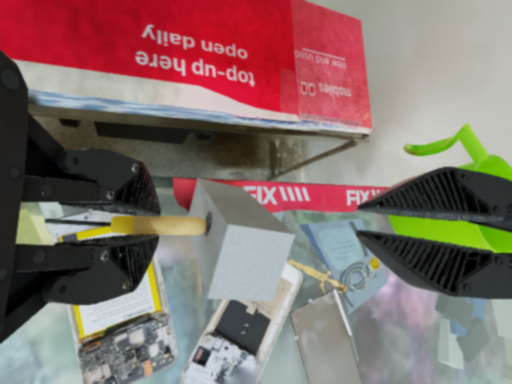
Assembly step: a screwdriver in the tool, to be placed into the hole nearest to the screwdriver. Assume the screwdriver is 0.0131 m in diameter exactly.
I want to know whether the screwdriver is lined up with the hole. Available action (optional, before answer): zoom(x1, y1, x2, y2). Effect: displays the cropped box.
zoom(130, 170, 230, 270)
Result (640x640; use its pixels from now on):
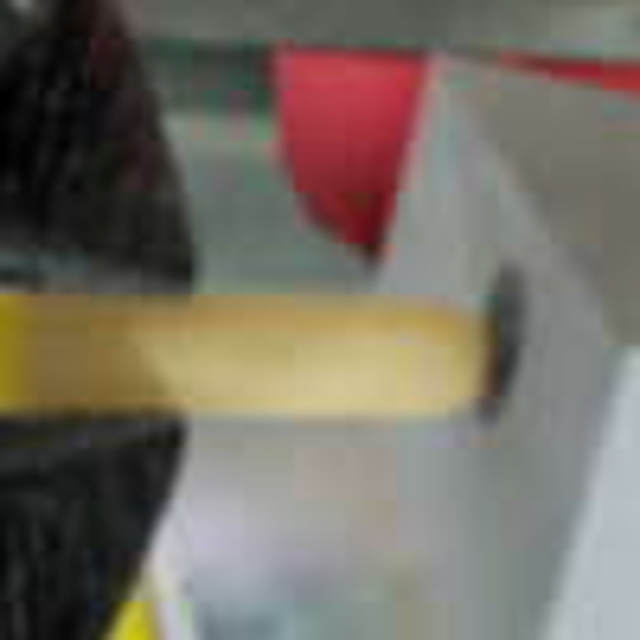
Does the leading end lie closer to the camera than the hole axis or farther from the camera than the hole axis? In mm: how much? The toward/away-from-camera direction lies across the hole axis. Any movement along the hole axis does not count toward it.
Can't tell exactly from this view: probably between 4.0 mm closer and 8.0 mm farther. A closer look or another angle would help.
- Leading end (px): (474,359)
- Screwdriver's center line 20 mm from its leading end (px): (301,356)
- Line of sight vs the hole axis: 74.7°
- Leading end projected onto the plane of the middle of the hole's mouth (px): (499,363)
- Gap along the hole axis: 3.0 mm
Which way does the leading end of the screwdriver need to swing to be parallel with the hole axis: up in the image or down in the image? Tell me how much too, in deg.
6.9° down
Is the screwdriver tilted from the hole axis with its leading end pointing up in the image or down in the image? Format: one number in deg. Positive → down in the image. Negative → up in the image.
-6.9
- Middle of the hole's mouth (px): (498,342)
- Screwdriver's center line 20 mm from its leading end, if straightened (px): (301,334)
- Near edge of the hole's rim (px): (518,345)
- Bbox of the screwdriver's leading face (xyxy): [460, 312, 489, 407]
